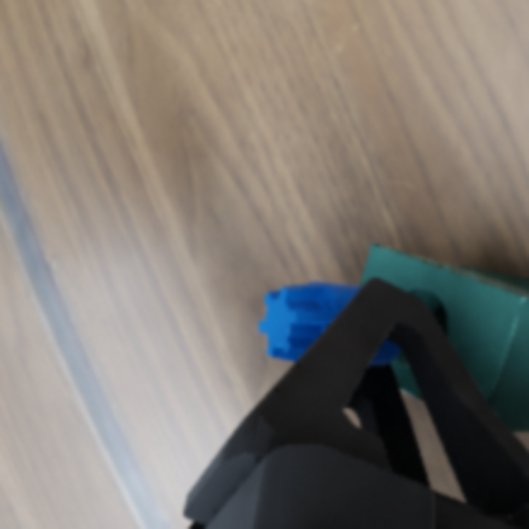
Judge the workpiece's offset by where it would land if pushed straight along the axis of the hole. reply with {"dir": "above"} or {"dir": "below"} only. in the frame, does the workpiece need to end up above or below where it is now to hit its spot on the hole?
{"dir": "above"}

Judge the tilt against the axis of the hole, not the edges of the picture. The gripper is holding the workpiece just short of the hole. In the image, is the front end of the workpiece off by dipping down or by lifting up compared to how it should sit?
up

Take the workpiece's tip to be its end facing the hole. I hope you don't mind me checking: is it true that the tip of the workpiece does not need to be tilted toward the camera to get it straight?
Yes

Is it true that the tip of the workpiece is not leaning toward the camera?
No

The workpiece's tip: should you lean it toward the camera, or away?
away
